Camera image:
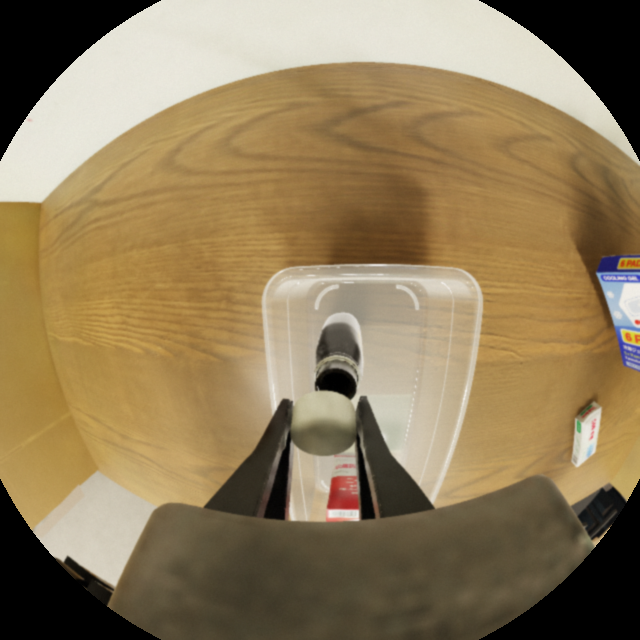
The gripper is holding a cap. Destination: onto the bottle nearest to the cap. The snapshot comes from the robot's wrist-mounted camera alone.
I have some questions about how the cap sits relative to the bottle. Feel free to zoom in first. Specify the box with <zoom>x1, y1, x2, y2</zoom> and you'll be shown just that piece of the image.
<zoom>280, 330, 380, 430</zoom>
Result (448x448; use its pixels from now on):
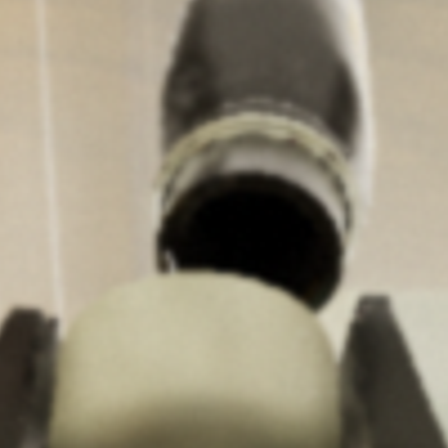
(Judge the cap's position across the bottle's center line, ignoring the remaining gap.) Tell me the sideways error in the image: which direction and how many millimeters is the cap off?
Left, 3 mm
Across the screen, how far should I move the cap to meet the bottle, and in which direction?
3 mm to the right
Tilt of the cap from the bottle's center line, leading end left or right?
Left
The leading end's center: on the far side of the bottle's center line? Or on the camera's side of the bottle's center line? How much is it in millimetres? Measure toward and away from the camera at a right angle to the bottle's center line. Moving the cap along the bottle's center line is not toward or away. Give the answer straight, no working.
0 mm
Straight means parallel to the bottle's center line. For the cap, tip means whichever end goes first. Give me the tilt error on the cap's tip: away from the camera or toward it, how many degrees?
Toward the camera, 10.8°
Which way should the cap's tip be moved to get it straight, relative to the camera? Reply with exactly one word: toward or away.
away
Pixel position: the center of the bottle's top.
(248, 259)
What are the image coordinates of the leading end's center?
(197, 373)
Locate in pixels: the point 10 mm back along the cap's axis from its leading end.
(195, 443)
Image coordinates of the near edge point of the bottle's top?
(265, 173)
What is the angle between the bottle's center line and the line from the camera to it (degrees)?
28.5
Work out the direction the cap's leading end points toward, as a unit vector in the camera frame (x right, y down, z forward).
[0.03, -0.41, 0.91]
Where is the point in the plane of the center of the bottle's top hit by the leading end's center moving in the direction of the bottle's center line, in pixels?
(222, 258)
